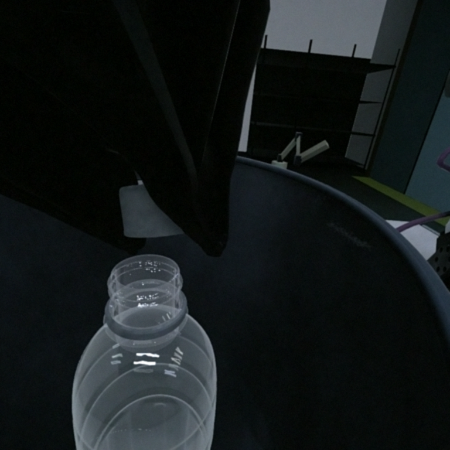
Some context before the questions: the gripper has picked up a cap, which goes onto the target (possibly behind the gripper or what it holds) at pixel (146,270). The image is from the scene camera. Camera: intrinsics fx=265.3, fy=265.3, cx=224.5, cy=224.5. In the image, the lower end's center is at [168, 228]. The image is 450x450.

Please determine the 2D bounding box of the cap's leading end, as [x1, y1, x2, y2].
[124, 221, 210, 237]

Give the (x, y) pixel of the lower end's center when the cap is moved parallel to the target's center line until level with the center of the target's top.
[169, 266]

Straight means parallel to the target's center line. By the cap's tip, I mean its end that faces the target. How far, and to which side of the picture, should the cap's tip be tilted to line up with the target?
6° to the left

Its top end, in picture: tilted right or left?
left

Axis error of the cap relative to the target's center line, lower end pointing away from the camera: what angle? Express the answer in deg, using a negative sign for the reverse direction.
-17

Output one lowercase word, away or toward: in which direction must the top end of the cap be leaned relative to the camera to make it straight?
toward

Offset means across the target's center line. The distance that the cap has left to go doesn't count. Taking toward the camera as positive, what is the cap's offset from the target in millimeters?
-2.0 mm

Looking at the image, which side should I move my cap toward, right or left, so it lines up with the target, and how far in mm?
Left, 8.4 mm

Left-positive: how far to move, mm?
8.4 mm
